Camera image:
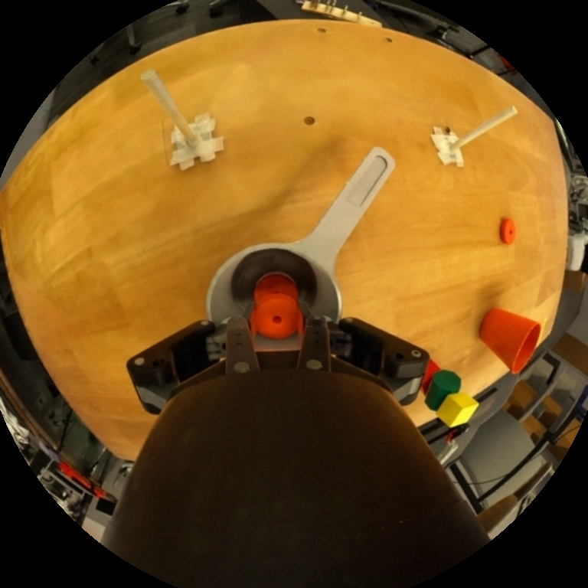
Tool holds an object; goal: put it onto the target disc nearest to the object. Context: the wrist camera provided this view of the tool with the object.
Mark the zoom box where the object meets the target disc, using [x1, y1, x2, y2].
[220, 260, 330, 370]
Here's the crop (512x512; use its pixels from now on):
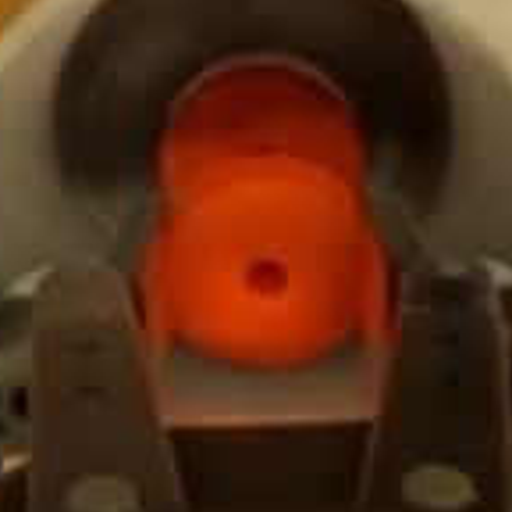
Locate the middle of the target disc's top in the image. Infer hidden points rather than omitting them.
(261, 167)
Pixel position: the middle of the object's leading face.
(264, 248)
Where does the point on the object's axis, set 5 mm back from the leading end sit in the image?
(264, 264)
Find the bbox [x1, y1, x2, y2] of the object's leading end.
[158, 153, 369, 335]
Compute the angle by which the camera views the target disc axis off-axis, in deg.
19°
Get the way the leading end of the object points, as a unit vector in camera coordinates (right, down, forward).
[-0.09, -0.43, 0.90]
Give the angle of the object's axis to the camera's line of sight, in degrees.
30°
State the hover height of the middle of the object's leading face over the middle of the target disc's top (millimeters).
7.6 mm
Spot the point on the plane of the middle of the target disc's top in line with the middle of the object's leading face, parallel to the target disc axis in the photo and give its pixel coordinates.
(263, 231)
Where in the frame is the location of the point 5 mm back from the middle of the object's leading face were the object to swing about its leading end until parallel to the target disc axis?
(264, 261)
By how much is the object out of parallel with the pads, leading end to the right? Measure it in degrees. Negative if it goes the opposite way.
-1
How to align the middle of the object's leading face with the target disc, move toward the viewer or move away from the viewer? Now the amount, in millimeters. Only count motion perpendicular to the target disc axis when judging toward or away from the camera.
toward, 12.2 mm
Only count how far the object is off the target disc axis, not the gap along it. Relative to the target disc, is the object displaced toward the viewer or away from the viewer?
Away from the viewer
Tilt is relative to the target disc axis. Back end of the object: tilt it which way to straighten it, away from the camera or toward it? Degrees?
Toward the camera, 7°
